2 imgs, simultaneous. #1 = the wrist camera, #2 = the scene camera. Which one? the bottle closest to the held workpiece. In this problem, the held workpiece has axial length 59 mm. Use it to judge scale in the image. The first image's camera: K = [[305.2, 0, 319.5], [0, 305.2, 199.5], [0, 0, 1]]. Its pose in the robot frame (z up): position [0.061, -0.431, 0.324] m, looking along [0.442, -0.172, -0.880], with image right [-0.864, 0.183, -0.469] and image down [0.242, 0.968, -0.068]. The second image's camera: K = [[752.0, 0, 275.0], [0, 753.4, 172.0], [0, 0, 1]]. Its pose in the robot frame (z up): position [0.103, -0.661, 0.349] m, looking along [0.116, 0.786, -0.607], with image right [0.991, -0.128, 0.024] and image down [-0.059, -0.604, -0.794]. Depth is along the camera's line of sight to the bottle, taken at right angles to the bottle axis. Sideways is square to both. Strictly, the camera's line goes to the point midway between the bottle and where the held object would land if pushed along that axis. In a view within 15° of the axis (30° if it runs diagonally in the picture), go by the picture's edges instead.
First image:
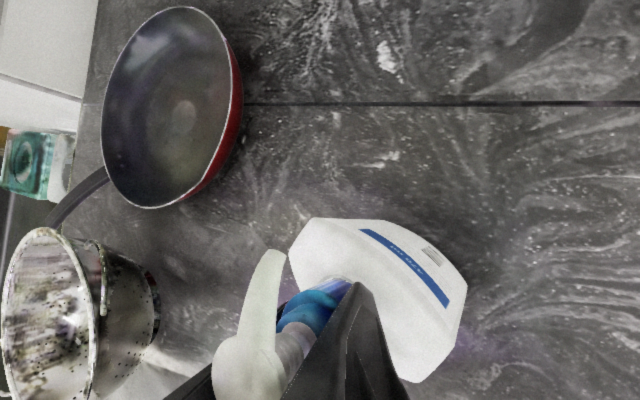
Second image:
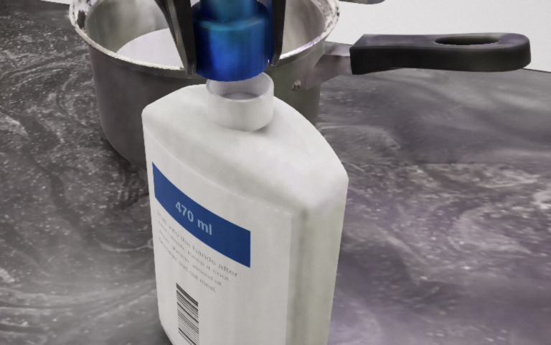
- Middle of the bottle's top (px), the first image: (336, 304)
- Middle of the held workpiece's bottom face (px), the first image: (338, 316)
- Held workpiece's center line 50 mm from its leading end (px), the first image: (262, 367)
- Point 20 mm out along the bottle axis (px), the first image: (315, 316)
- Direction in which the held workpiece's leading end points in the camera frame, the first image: [0.46, 0.06, 0.88]
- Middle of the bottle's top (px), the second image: (239, 83)
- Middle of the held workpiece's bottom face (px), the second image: (229, 63)
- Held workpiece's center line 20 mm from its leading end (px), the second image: (228, 14)
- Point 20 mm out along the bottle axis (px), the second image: (239, 37)
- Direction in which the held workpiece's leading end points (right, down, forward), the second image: [-0.02, 0.80, 0.60]
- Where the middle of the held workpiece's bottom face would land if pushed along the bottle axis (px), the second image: (229, 79)
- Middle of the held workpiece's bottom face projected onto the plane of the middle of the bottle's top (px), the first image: (346, 311)
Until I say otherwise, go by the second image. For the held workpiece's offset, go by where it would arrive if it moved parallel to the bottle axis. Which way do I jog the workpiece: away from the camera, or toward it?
toward
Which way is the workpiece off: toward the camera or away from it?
Away from the camera, 2.9 mm.
